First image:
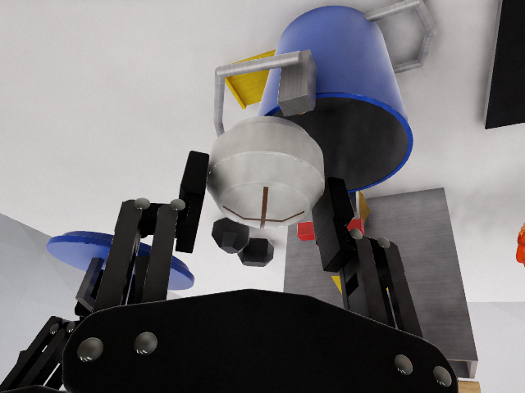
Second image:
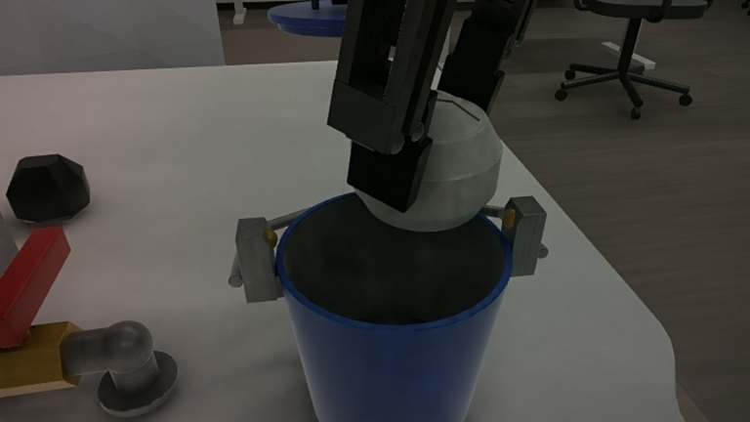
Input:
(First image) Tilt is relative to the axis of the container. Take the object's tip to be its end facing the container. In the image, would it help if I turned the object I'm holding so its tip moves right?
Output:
Yes

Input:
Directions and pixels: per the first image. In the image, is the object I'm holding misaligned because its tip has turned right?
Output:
No

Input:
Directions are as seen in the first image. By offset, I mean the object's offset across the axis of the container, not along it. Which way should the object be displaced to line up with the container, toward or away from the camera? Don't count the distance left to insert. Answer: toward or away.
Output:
away

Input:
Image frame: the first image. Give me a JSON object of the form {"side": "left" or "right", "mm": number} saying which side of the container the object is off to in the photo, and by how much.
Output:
{"side": "left", "mm": 25.2}

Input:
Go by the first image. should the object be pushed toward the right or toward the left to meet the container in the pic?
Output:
toward the right
